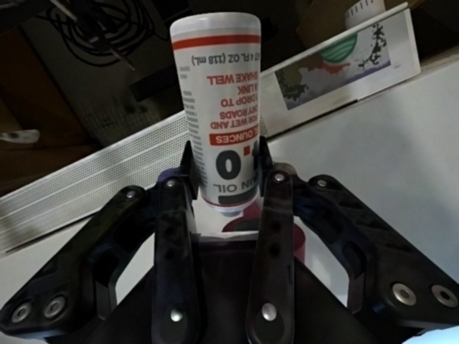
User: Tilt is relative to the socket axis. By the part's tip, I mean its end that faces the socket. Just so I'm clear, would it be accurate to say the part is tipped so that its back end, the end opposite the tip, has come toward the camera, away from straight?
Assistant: Yes

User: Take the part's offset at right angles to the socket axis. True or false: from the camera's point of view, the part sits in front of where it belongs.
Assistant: True

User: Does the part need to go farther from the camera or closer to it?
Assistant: Farther from the camera, by 5.2 mm.

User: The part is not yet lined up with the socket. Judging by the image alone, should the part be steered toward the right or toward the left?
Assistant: Toward the right
